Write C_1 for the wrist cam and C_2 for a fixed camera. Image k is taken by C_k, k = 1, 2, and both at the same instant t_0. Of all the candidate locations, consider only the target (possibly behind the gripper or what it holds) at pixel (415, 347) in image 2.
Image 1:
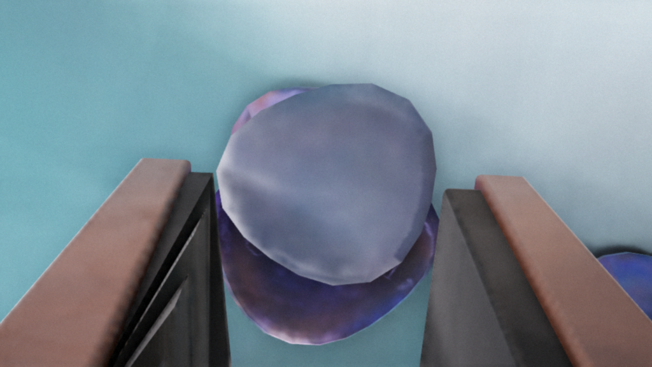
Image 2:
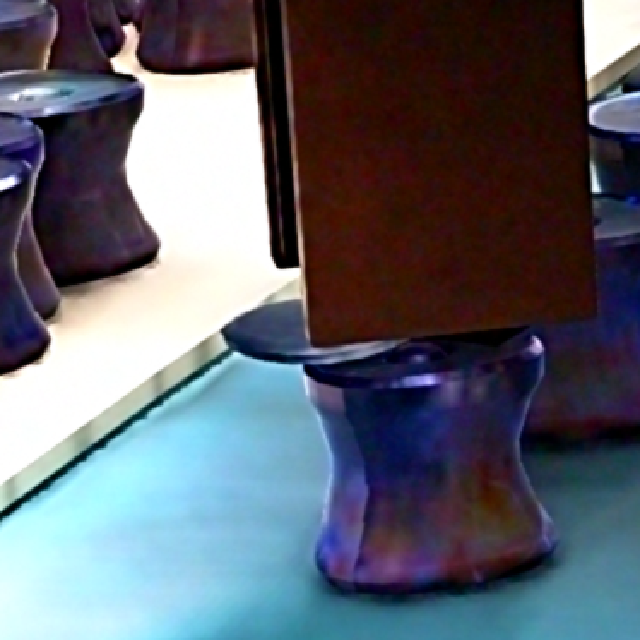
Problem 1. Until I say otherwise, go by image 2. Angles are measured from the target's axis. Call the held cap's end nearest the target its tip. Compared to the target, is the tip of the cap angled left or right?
Right.
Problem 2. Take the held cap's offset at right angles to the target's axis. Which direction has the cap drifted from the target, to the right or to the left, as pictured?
It has drifted to the left.
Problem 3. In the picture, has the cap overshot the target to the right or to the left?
It has overshot to the left.
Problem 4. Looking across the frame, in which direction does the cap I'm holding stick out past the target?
To the left.
